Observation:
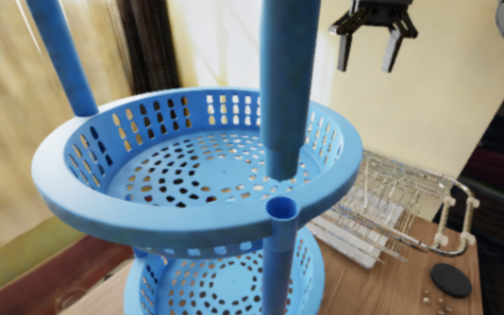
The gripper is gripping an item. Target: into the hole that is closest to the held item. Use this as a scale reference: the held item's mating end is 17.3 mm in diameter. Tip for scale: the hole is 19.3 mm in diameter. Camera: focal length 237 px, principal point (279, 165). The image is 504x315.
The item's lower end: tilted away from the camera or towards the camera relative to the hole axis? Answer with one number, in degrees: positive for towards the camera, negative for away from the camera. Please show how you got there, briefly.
If it were straight, the item would be seen about 56° from end-on
It's seen about 53° from end-on
Its top leans 56 - 53 = 3° towards the camera, so its lower end points away from the camera
So: -3
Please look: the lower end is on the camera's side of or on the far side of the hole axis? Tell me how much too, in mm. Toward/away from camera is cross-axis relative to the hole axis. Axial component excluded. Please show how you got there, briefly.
Lower end at (281, 170), hole at (282, 207)
Gap along the axis ≈ 30.5 mm
Pushed straight in, it lands at (277, 213)
Its miss has a component of 6.2 px towards the camera
Scale that way ≈ 1.16 px/mm
Offset = 6.2 / 1.16 = 5.3 mm
So: 5.3 mm to the camera's side
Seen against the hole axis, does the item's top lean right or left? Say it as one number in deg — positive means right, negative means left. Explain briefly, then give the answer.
Lower end at (281, 170)
50 mm back along its center line: (286, 71)
If it were straight, that would be at (288, 70)
The difference has a component of 2.0 px left
At about 2.47 px/mm, that's 2.0 / 2.47 = 0.8 mm
Its top leans asin(0.8 / 50) = 1° that way, so its lower end points right
So: -1
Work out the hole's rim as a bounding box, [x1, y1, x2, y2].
[266, 197, 297, 218]
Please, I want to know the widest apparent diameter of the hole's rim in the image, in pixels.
32
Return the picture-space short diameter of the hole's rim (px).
22
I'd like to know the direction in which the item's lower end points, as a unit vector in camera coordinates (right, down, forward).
[-0.04, 0.81, 0.59]
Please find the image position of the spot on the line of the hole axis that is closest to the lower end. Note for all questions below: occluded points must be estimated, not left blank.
(285, 165)
